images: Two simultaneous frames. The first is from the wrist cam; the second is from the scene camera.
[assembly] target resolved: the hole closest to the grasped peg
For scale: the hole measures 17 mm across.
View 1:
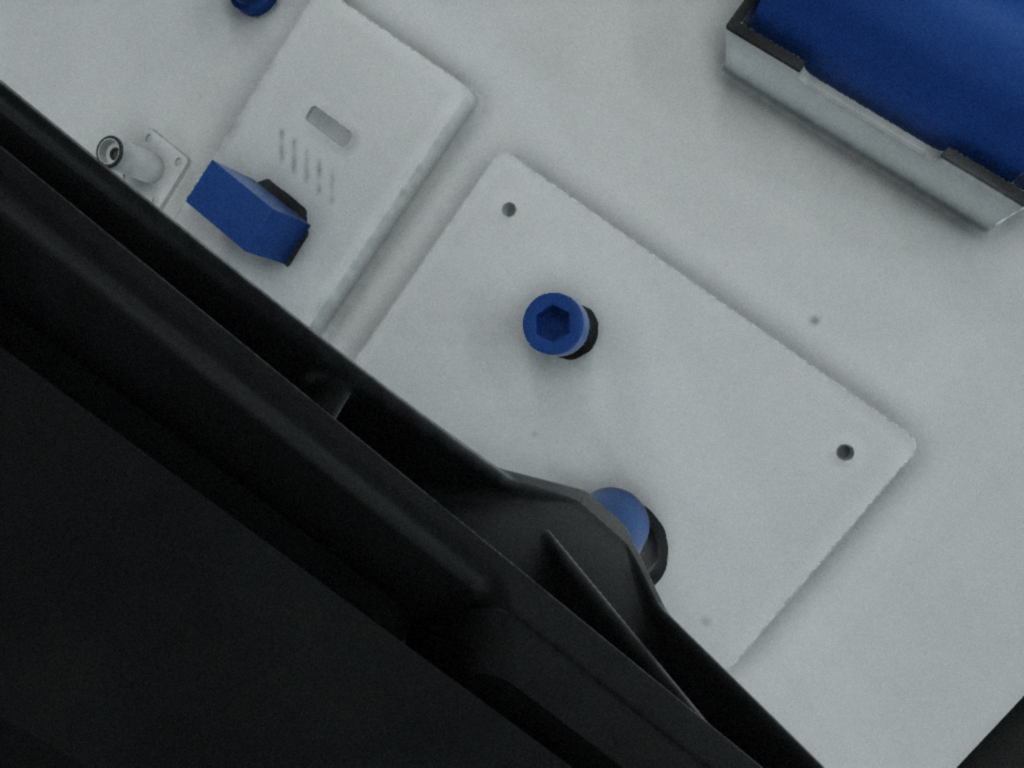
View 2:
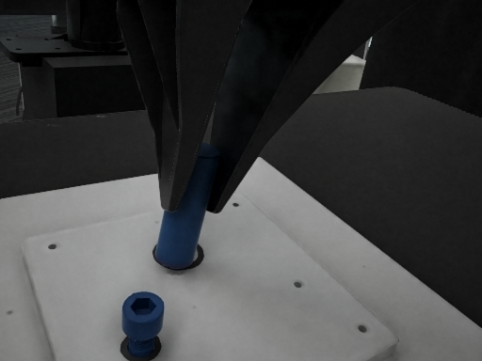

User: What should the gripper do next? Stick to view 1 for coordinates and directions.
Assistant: Tilt the grasped peg's rear end 3.8° right and 6.9° up in the image, pivoting on its leading end. Shift the grasped peg 1 mm right and 6 mm down in the image. Then push it straight in.
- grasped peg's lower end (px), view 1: [613, 522]
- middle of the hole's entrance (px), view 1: [618, 547]
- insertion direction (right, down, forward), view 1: [0.27, 0.02, 0.96]
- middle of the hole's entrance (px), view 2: [178, 252]
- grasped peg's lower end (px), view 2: [174, 257]
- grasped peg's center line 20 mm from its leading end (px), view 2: [183, 216]
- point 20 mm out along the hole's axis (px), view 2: [182, 214]
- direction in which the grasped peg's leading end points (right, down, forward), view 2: [-0.25, 0.88, 0.39]
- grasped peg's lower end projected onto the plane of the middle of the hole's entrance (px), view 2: [173, 261]
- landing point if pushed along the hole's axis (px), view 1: [614, 520]
